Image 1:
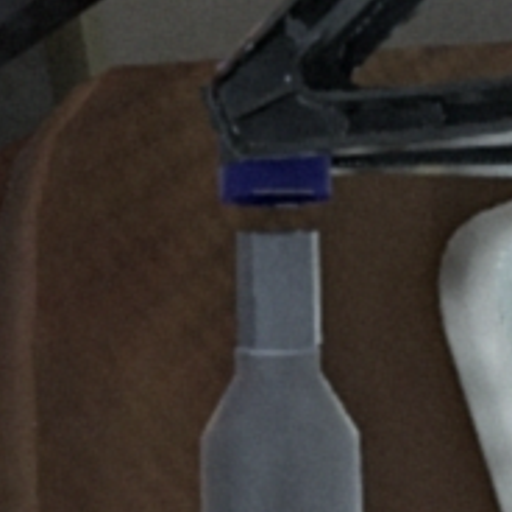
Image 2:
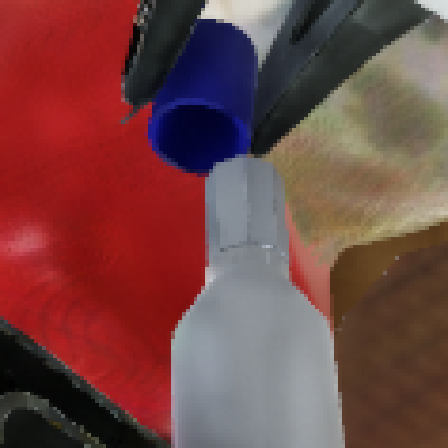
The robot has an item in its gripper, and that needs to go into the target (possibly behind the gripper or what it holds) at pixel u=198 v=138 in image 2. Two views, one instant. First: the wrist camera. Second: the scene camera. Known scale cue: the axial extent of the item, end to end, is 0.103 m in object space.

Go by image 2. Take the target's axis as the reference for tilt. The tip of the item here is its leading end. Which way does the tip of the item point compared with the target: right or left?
Left
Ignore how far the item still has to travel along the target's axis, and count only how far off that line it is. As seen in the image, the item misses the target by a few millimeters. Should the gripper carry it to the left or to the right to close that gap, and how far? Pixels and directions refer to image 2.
To the left, 9 mm
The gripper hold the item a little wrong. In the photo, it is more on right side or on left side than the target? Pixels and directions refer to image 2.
Right side
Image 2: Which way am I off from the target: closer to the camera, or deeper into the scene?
Deeper into the scene.
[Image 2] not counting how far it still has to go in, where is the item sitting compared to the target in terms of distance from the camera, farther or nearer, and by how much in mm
farther, 5 mm
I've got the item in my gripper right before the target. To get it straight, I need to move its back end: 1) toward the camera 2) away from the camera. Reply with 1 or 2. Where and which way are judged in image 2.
1
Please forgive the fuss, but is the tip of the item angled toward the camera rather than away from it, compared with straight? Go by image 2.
Yes
